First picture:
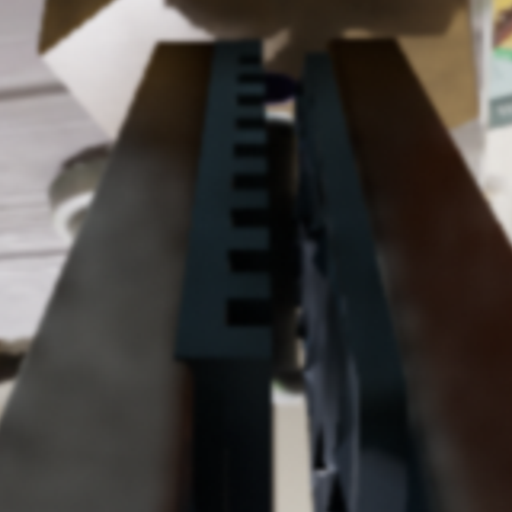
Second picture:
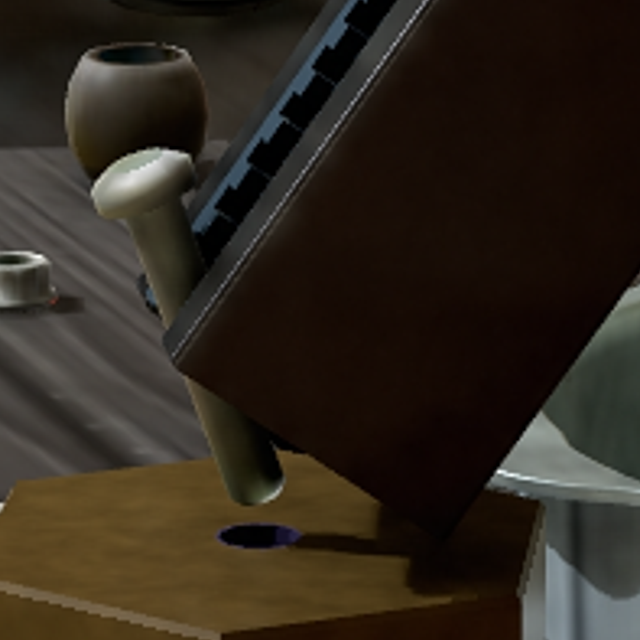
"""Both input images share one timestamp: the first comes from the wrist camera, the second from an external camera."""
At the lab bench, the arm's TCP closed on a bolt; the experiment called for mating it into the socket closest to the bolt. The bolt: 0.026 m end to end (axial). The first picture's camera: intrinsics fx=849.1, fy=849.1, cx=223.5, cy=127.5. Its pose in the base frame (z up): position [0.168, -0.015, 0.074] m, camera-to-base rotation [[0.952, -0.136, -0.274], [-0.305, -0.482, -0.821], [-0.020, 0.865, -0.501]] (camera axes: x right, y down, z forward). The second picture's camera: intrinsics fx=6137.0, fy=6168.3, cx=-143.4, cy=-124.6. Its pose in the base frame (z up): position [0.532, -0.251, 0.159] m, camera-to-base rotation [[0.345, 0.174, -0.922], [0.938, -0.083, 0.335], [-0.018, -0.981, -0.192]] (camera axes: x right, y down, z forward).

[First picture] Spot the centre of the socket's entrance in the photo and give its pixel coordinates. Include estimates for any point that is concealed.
[269, 89]
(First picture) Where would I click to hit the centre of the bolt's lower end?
[274, 115]
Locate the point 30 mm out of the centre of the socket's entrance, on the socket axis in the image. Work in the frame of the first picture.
[272, 405]
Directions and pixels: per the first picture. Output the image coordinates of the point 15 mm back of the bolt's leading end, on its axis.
[276, 274]
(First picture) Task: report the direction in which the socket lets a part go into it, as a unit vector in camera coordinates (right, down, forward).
[0.02, -0.87, 0.50]
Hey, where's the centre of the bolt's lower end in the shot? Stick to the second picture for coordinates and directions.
[260, 496]
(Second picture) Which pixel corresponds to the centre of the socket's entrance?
[258, 536]
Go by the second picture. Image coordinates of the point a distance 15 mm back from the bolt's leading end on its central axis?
[188, 304]
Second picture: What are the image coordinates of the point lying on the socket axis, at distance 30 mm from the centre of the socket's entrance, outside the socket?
[256, 121]
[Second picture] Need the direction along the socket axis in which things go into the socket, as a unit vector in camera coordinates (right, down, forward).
[0.02, 0.98, 0.19]
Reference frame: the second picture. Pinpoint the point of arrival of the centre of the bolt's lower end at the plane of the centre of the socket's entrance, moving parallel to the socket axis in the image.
[260, 537]
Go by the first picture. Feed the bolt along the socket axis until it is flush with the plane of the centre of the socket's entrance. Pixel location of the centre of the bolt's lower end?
[274, 88]
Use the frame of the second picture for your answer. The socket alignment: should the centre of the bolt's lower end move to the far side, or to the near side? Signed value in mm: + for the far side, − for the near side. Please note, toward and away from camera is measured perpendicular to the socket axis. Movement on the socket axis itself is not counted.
0
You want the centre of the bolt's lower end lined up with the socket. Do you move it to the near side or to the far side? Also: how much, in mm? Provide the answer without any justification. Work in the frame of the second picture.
0 mm
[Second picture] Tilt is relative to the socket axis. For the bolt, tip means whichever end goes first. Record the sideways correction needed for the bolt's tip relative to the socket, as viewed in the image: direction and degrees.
Left, 19°
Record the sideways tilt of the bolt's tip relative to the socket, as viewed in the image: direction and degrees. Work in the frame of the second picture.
Right, 19°
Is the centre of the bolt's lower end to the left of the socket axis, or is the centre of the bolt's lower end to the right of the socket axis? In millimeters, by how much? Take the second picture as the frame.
0 mm
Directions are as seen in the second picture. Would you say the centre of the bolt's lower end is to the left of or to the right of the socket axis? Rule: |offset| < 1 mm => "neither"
neither
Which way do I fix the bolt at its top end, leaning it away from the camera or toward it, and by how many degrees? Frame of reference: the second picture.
Away from the camera, 3°
